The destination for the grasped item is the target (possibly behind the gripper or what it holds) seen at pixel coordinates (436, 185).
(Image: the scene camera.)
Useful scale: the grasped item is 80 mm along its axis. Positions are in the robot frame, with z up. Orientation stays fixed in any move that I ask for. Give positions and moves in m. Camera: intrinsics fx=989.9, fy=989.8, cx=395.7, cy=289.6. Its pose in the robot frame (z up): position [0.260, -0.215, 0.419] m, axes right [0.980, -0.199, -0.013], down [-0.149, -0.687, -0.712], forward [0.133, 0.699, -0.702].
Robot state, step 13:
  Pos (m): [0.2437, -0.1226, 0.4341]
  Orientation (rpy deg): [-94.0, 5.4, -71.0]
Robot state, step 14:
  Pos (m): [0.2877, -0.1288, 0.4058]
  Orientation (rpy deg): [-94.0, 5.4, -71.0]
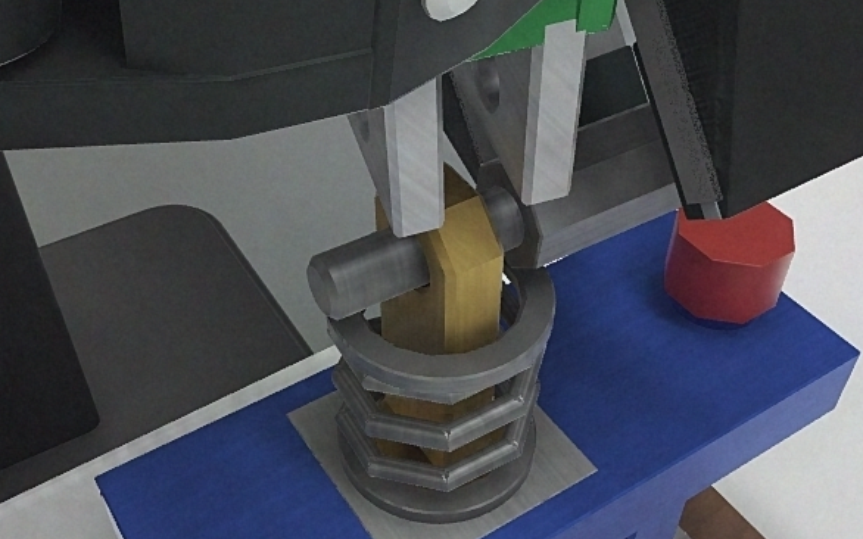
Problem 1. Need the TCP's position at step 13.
[0.2437, -0.1226, 0.4341]
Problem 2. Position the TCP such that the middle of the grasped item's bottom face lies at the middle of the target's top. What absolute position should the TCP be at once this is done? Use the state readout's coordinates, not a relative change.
[0.2863, -0.1303, 0.4009]
